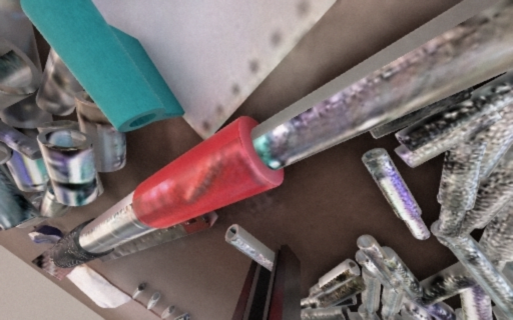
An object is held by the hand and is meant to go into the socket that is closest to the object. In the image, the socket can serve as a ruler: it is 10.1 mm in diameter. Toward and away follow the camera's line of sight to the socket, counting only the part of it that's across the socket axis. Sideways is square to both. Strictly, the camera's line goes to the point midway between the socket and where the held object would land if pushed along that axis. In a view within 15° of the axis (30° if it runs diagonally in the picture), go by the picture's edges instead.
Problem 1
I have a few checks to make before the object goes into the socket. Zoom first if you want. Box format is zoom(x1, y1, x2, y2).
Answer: zoom(90, 50, 360, 320)
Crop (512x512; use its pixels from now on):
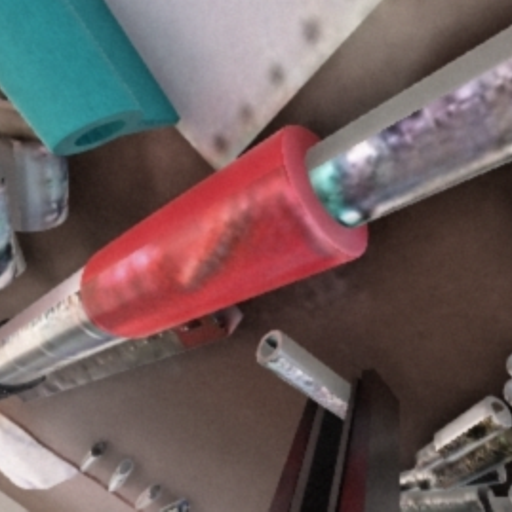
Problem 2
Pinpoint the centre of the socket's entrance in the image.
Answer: (101, 133)
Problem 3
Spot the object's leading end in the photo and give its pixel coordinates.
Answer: (268, 345)
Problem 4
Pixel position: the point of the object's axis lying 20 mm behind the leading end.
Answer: (316, 379)
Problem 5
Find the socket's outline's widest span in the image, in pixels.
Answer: 56
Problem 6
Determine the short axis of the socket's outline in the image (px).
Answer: 14
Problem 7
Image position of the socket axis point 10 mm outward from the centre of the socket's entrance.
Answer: (133, 176)
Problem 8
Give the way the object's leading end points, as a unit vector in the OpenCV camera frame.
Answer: [-0.59, -0.67, -0.46]
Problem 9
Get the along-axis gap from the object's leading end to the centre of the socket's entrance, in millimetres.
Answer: 60.0
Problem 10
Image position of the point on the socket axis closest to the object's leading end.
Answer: (264, 355)
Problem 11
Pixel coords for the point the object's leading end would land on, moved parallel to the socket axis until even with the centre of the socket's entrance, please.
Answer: (113, 130)
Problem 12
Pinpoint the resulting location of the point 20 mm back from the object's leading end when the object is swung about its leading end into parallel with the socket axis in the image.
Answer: (309, 401)
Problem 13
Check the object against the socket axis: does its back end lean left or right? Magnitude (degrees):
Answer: 14.1° right
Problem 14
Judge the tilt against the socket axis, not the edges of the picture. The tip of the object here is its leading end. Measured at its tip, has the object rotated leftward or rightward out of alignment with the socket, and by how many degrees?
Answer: Leftward, 14.1°
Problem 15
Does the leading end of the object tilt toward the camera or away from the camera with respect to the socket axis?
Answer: Toward
